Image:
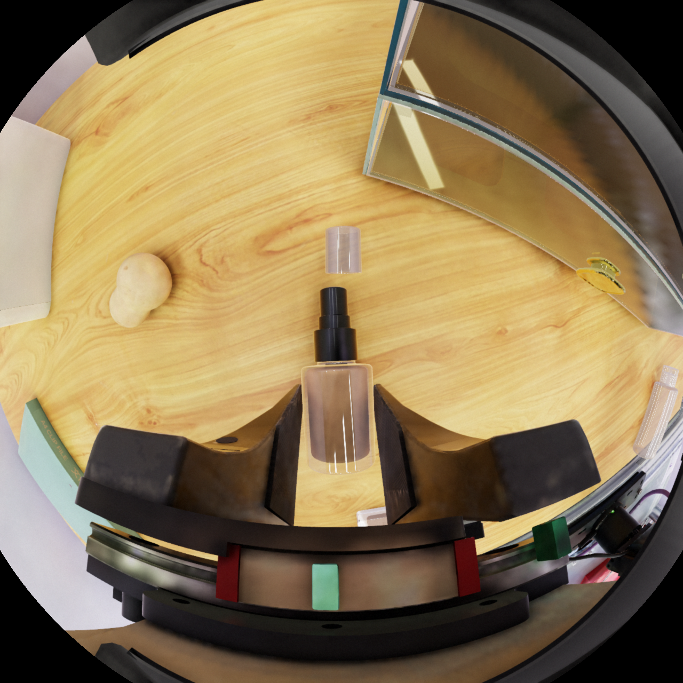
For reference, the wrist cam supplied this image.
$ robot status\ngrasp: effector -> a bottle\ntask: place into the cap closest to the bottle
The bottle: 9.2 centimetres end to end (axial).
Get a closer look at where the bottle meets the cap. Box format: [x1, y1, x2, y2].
[260, 240, 410, 390]
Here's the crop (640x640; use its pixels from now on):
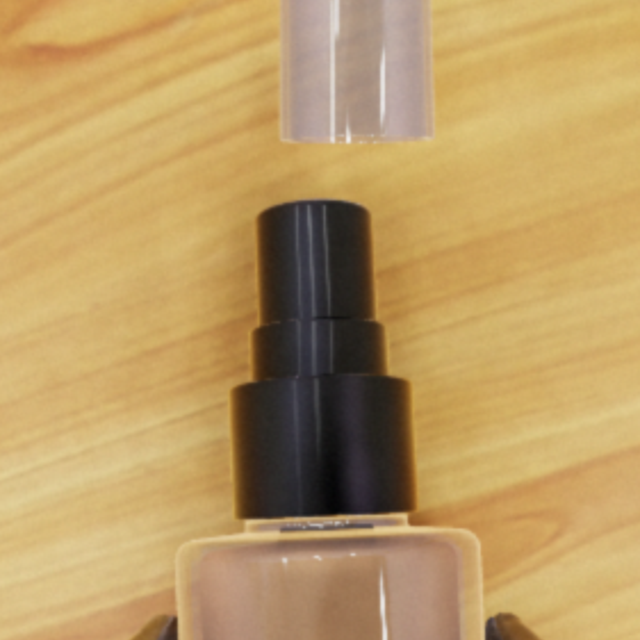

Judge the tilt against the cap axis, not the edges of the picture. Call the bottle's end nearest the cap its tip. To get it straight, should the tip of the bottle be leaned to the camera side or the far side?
Lean it 16° to the camera side.

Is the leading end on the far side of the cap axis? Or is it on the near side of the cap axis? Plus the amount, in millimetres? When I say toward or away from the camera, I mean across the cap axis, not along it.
Can't tell exactly from this view: probably between 21.0 mm to the near side and 3.0 mm to the far side. I'd look again from closer, or from another side.

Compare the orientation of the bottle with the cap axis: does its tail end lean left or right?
Right

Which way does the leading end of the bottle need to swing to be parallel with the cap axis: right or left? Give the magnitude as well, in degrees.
2° right

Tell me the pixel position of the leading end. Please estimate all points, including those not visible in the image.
[313, 212]

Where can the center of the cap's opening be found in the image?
[357, 139]

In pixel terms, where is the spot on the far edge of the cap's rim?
[355, 142]

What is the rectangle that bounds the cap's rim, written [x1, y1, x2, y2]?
[287, 136, 428, 143]

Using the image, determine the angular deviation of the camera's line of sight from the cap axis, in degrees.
87

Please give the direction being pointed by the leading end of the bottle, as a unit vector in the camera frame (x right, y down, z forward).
[-0.04, -1.00, 0.07]

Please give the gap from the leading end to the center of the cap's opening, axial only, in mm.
9.1

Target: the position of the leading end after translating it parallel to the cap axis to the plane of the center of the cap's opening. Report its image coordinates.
[312, 139]
